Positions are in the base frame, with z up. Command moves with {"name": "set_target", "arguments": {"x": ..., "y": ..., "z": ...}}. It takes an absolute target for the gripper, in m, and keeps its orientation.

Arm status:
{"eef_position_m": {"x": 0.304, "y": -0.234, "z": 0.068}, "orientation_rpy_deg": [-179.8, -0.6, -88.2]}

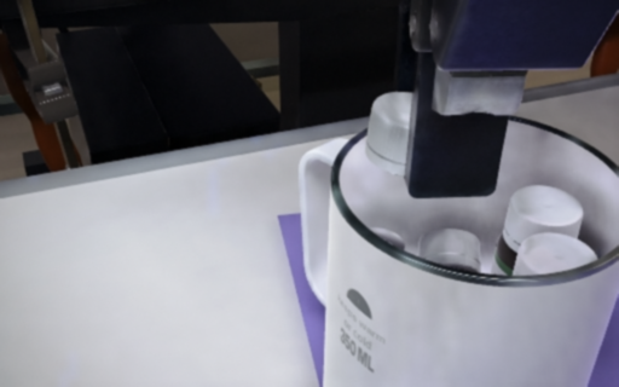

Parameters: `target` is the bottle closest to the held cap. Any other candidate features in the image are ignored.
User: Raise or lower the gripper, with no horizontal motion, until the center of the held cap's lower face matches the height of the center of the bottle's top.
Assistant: {"name": "set_target", "arguments": {"x": 0.304, "y": -0.234, "z": 0.033}}

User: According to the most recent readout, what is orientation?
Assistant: [-179.8, -0.6, -88.2]
